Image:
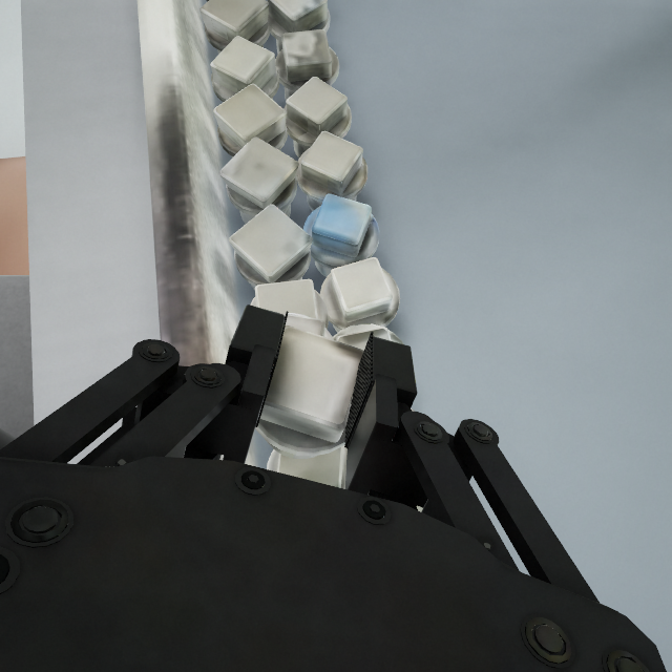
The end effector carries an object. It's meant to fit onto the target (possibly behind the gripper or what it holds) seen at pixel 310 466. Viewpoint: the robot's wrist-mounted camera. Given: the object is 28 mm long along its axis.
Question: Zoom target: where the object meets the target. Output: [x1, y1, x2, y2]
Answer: [190, 350, 410, 570]
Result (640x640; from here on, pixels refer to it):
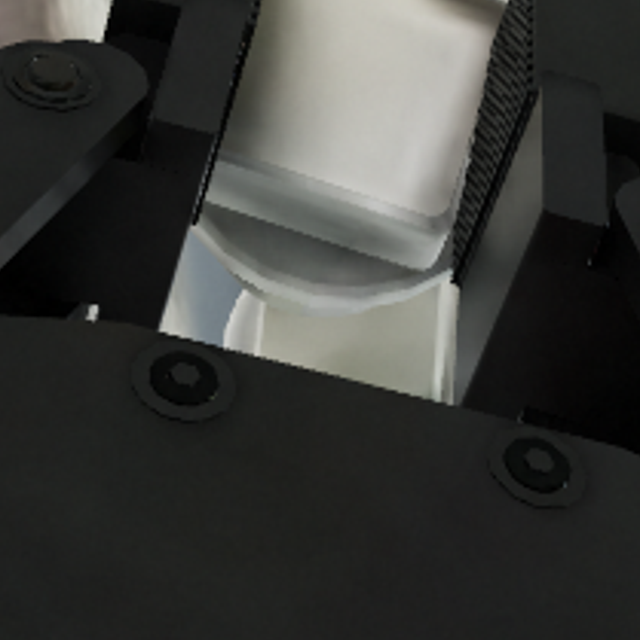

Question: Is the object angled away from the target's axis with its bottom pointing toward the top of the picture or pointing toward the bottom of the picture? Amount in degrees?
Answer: 5° down

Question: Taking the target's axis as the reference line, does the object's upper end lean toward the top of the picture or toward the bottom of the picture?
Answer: up

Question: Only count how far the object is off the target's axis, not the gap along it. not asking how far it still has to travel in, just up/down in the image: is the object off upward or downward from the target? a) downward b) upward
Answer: b

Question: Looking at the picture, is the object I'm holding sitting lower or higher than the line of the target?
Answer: higher

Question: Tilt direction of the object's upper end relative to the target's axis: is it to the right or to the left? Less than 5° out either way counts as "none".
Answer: right

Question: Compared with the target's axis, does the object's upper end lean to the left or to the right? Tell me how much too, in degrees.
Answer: 7° right

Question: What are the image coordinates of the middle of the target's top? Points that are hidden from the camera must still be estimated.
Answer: (350, 339)

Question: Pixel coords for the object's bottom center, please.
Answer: (319, 209)

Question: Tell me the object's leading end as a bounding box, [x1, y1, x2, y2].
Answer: [203, 103, 433, 321]

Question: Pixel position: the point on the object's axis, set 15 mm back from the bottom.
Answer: (339, 142)

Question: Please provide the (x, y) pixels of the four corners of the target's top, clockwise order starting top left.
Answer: (267, 240), (450, 254), (437, 441), (247, 426)

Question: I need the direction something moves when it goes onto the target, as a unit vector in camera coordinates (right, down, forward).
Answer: [-0.02, 0.40, 0.92]

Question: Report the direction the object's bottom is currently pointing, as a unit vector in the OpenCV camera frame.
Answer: [-0.15, 0.47, 0.87]

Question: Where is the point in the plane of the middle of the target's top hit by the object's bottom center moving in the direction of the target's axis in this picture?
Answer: (328, 290)
